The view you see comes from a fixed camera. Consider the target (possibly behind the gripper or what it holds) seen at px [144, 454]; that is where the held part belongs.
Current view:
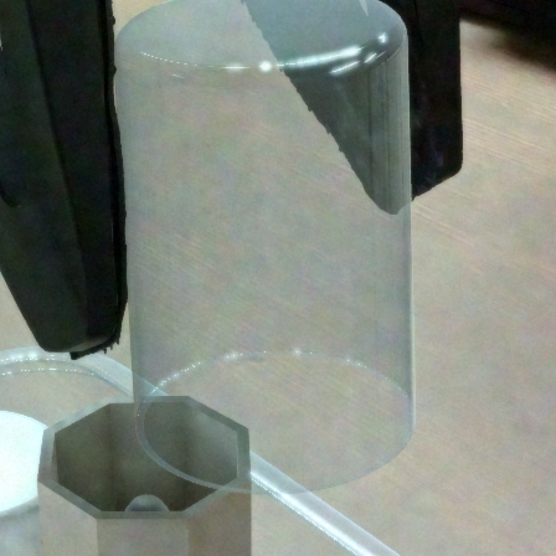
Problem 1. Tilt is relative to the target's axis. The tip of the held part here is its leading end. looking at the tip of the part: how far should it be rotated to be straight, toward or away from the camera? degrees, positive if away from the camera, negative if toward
+3°
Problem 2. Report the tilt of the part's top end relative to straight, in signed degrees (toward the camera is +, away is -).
-3°
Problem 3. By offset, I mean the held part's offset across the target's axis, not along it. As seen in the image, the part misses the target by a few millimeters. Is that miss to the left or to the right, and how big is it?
To the right, 14.8 mm
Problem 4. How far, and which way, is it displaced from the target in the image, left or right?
14.8 mm right
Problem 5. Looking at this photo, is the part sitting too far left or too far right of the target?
It's sitting too far right.
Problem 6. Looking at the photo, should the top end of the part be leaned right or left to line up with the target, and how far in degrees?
Right, 2°
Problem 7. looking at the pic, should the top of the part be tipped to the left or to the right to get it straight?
right
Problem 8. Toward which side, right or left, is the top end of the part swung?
left
